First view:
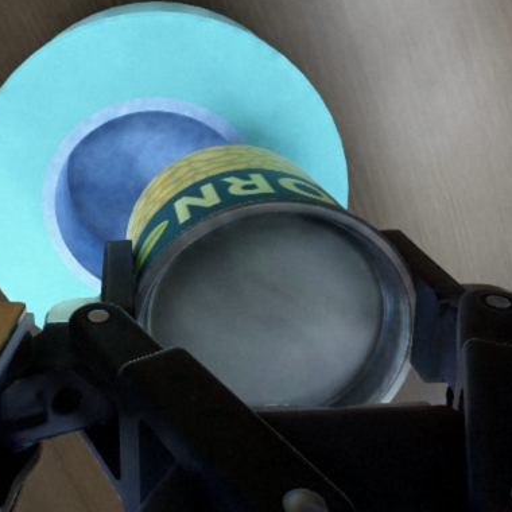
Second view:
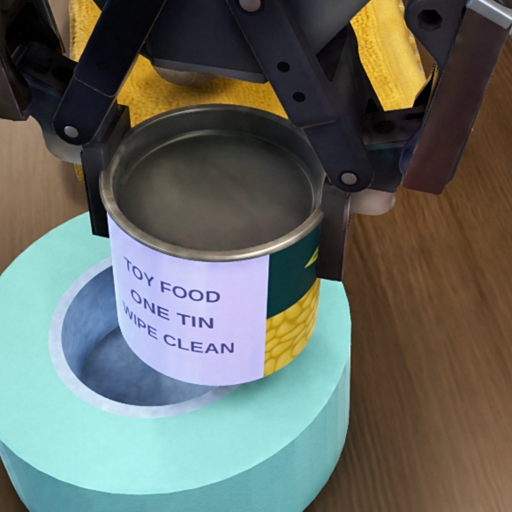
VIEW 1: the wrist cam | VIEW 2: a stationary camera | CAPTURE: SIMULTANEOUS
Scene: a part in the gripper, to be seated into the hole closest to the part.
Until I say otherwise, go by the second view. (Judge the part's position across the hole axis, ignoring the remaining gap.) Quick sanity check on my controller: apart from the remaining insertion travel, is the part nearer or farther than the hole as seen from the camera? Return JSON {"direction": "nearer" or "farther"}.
{"direction": "nearer"}
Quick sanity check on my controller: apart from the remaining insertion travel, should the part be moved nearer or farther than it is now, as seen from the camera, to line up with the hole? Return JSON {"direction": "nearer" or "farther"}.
{"direction": "farther"}
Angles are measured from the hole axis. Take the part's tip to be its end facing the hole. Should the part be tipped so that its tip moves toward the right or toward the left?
Its tip should move toward the right.
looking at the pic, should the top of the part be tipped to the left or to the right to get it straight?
left
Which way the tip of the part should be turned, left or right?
It should be turned to the right.
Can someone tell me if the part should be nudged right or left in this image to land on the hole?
It should be nudged left.
